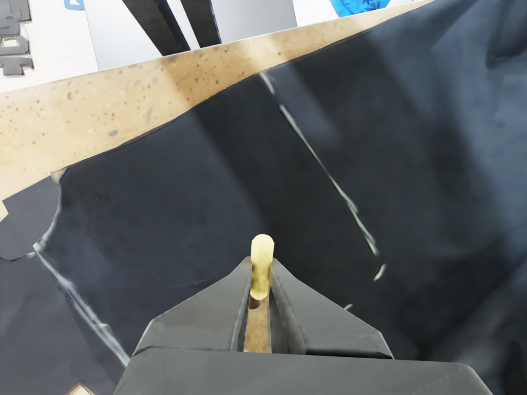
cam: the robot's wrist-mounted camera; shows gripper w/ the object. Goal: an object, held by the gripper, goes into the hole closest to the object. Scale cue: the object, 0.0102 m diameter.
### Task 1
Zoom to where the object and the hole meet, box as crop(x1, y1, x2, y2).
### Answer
crop(170, 230, 310, 370)
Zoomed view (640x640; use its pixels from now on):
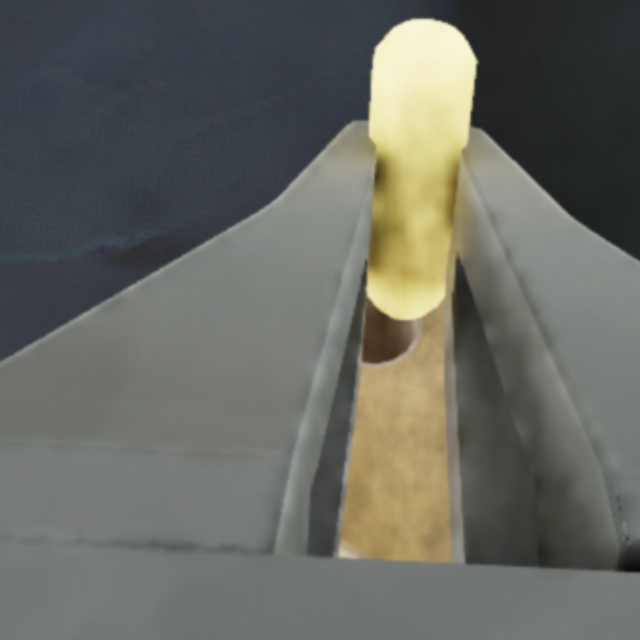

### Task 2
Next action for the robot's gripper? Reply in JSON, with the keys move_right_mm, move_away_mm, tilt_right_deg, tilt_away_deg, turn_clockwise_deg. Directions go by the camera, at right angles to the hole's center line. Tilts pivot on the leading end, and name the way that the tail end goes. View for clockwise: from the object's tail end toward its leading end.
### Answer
{"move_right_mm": -3.6, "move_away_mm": 6.8, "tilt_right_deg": -1, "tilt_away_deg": 0, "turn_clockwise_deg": 0}

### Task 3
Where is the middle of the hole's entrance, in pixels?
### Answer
(373, 324)

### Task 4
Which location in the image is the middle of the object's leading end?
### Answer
(404, 297)

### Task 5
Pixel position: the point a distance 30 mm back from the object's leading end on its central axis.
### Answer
(420, 107)

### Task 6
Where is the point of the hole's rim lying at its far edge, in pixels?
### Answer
(376, 287)

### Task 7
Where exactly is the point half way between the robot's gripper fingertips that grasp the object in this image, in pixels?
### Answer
(412, 174)

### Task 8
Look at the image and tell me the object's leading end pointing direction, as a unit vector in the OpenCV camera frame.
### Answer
[-0.07, 0.85, 0.52]

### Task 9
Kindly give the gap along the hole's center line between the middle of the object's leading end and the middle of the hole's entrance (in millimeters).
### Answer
14.6 mm

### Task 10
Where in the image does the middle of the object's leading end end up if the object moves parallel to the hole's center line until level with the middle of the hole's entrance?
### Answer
(399, 374)

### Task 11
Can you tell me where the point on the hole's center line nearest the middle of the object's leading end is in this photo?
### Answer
(377, 247)
